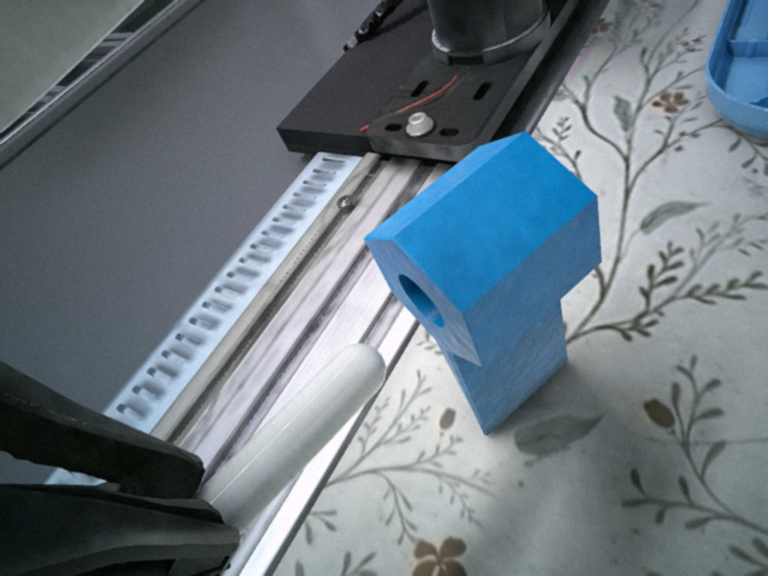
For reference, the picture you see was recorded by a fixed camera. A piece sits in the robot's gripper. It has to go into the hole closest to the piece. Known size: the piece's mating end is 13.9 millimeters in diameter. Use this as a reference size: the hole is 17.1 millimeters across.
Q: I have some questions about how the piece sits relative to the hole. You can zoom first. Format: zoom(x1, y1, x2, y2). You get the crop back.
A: zoom(130, 196, 510, 576)
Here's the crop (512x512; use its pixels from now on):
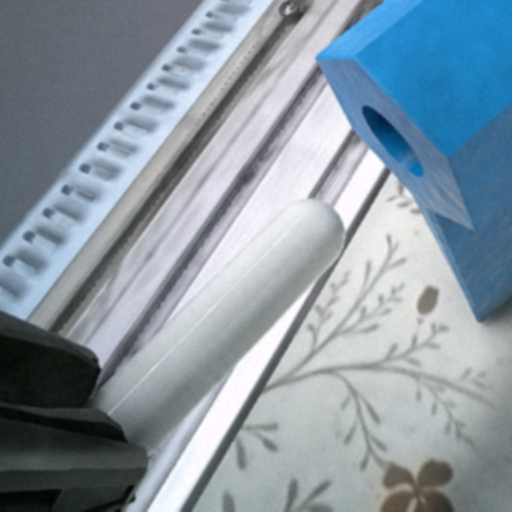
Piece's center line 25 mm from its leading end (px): (236, 308)
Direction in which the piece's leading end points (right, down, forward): [0.70, -0.70, 0.10]
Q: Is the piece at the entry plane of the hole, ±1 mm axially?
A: No
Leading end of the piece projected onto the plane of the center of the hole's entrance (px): (401, 152)
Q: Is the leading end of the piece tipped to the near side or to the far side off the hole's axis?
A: Near side
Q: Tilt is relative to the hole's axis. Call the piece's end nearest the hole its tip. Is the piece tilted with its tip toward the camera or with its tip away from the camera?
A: It's tilted 6° with its tip toward the camera.
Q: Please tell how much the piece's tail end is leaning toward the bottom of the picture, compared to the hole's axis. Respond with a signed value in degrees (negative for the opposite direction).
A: +5
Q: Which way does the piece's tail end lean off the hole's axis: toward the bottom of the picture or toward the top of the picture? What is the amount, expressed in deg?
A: 5 deg down
